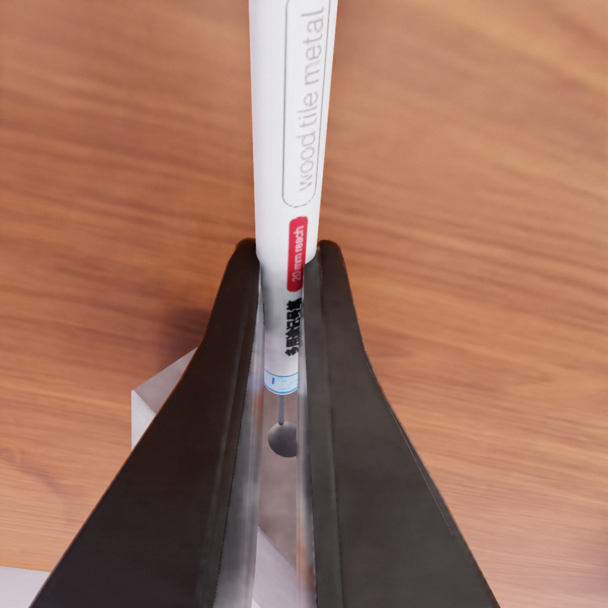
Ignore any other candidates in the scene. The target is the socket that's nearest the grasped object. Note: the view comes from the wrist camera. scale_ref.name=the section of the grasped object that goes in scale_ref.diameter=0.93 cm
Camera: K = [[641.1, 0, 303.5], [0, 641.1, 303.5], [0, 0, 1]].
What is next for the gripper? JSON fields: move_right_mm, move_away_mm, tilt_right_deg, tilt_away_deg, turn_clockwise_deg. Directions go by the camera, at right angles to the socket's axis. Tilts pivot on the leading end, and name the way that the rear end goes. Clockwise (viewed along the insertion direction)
{"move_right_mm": 3.1, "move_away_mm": 4.0, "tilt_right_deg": 9, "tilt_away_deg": 4, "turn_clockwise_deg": 0}
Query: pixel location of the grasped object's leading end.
(281, 423)
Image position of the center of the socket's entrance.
(287, 439)
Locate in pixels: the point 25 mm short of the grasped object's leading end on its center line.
(282, 374)
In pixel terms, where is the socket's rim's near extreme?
(280, 455)
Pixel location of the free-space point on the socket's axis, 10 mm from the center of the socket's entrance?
(293, 422)
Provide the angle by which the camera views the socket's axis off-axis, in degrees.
28°
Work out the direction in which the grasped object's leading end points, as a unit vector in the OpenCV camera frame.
[-0.04, 0.61, 0.79]
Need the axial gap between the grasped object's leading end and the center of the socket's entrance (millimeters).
14.1 mm
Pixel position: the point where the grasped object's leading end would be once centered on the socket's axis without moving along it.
(296, 415)
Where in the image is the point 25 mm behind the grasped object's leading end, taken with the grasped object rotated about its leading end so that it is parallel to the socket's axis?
(300, 374)
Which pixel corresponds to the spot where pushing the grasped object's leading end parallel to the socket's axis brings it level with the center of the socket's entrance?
(272, 447)
